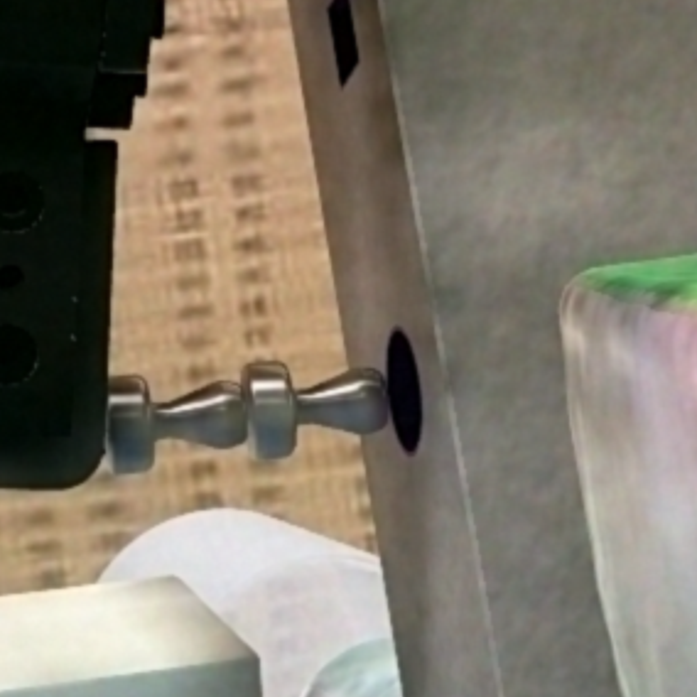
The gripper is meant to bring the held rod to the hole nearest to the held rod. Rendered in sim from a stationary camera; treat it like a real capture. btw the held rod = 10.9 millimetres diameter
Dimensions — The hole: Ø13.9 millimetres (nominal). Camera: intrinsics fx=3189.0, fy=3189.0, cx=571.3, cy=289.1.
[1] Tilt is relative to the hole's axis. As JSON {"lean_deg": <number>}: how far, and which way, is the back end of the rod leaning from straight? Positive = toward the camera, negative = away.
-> {"lean_deg": -6}
